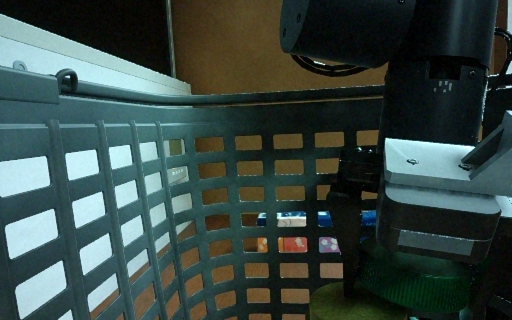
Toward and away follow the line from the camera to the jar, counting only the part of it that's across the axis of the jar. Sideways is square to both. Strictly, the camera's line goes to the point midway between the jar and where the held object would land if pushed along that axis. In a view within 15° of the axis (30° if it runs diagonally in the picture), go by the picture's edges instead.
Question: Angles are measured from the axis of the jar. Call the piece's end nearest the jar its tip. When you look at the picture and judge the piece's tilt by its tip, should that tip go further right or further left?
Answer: The tip should go further right.

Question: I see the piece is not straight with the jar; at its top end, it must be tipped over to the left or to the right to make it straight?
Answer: It must be tipped to the left.

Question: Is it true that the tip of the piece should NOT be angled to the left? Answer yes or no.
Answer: yes

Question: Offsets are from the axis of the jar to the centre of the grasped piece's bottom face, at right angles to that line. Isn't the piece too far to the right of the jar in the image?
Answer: Yes

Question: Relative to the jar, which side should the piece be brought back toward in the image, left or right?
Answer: Left

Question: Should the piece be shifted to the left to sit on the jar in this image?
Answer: Yes

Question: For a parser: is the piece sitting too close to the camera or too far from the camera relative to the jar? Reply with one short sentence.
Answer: It is too far from the camera.
